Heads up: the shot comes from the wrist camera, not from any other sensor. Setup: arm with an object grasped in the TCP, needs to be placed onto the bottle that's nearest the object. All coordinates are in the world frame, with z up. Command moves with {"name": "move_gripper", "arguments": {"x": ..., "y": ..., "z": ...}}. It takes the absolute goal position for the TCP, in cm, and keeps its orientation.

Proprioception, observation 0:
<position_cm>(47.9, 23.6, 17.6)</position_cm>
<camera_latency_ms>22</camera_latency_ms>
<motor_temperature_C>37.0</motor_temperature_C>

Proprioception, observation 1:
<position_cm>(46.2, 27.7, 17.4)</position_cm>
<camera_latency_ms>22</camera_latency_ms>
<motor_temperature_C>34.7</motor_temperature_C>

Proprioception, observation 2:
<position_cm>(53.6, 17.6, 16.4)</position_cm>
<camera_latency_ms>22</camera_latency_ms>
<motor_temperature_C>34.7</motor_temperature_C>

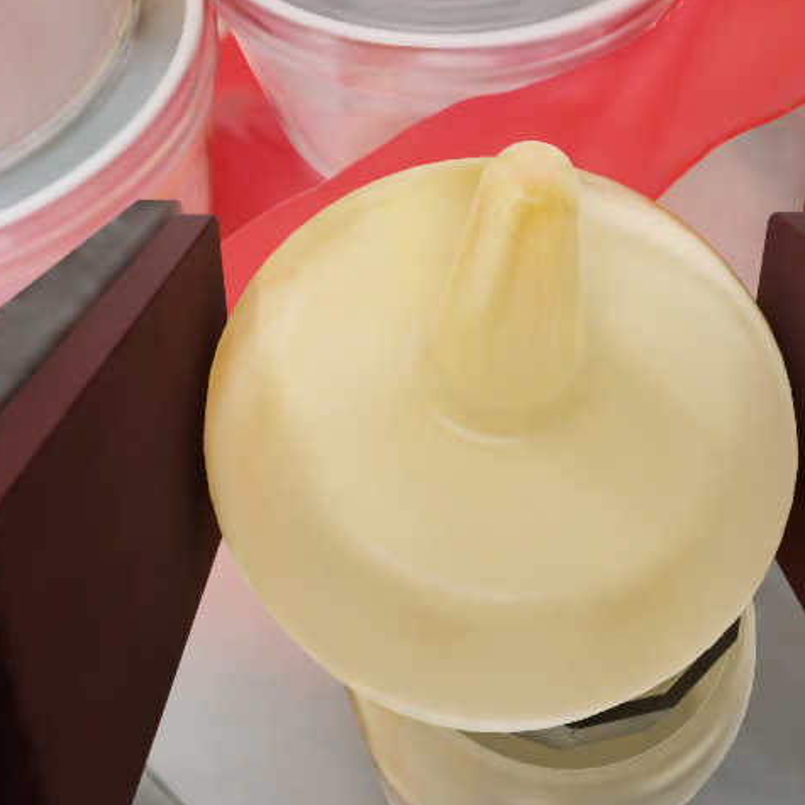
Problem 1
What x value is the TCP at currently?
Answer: 53.6
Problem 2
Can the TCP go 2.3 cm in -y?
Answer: {"name": "move_gripper", "arguments": {"x": 53.6, "y": 15.3, "z": 16.4}}
